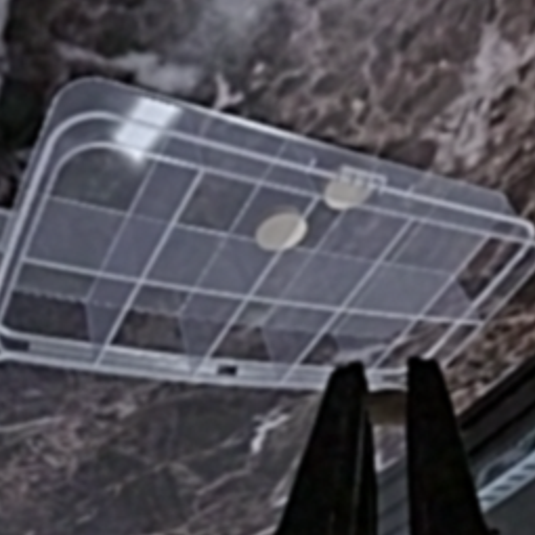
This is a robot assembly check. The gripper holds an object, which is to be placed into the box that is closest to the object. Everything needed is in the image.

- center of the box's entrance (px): (330, 258)
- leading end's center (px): (390, 394)
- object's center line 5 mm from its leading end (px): (390, 418)
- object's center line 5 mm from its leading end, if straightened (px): (400, 416)

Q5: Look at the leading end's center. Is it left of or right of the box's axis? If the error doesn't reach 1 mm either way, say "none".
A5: none
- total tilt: 22 degrees
